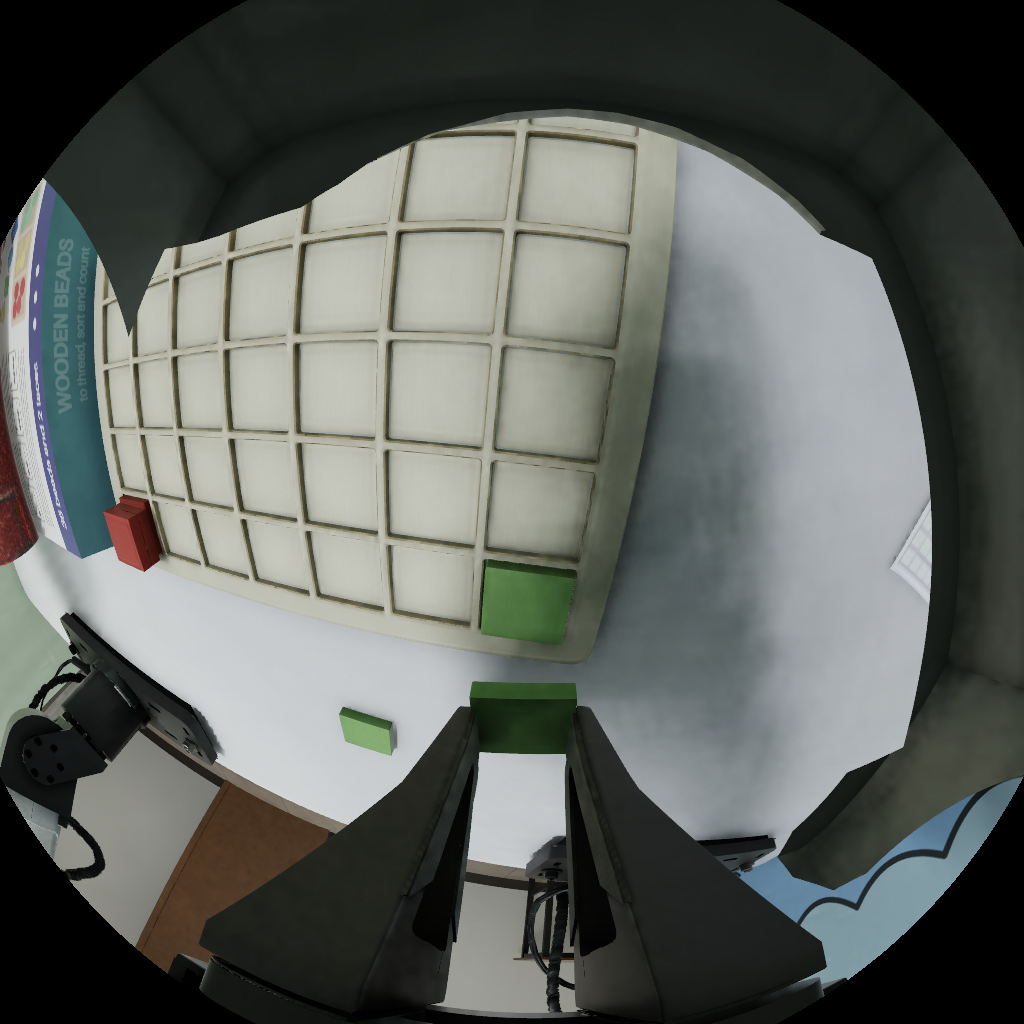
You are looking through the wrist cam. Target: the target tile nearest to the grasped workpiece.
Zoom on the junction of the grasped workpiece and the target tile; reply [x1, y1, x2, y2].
[390, 500, 660, 770]
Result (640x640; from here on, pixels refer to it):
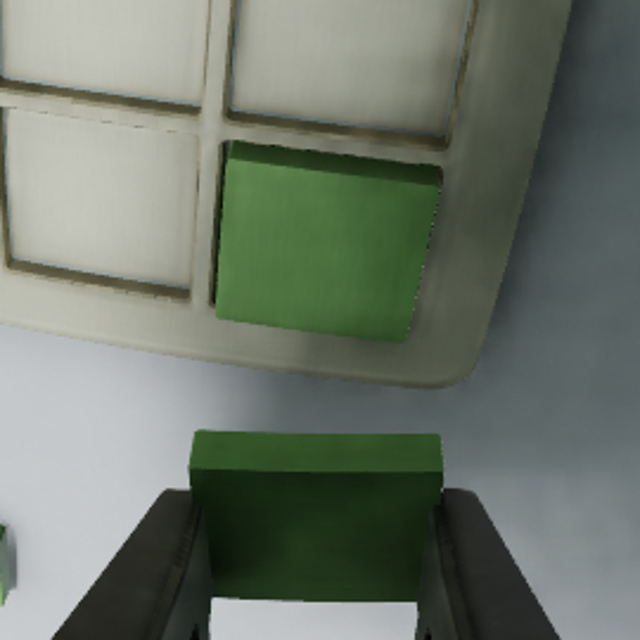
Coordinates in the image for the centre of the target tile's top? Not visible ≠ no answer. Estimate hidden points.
[321, 258]
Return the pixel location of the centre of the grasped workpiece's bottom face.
[316, 505]
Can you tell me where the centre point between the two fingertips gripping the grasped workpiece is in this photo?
[316, 523]
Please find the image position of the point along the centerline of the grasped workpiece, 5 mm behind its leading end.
[315, 541]
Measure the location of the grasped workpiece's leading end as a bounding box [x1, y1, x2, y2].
[193, 428, 441, 566]
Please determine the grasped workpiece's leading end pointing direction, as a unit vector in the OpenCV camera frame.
[0.05, -0.40, 0.91]
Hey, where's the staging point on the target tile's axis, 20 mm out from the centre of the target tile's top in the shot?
[307, 372]
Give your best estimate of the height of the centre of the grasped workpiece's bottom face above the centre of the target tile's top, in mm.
27
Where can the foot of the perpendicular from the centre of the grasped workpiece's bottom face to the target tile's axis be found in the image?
[301, 417]
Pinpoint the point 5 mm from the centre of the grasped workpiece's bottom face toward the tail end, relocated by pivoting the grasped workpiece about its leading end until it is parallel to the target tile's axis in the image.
[313, 541]
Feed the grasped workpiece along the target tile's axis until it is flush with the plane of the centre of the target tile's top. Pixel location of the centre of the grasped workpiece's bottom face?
[332, 345]
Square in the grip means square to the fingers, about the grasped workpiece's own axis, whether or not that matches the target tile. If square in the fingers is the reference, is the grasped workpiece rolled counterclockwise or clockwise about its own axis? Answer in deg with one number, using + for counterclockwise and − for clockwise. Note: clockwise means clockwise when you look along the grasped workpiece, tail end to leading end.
0.9
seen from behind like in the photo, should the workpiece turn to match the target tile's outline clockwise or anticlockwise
clockwise
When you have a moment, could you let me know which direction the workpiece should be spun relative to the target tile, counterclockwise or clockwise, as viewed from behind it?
Clockwise
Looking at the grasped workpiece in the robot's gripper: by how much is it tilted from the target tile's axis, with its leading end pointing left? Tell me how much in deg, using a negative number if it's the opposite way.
3.1
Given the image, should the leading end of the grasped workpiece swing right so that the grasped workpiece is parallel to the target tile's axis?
Yes
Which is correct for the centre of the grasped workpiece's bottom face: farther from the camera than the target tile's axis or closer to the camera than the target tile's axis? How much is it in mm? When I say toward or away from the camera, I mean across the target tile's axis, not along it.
14 mm farther
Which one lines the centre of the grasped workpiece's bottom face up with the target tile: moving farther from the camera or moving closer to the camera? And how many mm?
14 mm closer
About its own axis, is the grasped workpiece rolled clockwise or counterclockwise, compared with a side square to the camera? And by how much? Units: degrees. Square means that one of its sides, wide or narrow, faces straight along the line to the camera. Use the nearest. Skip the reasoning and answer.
0.8 deg counterclockwise
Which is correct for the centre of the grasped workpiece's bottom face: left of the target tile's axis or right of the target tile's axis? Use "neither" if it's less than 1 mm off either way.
Right
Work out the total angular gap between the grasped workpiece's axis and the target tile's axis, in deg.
3.1
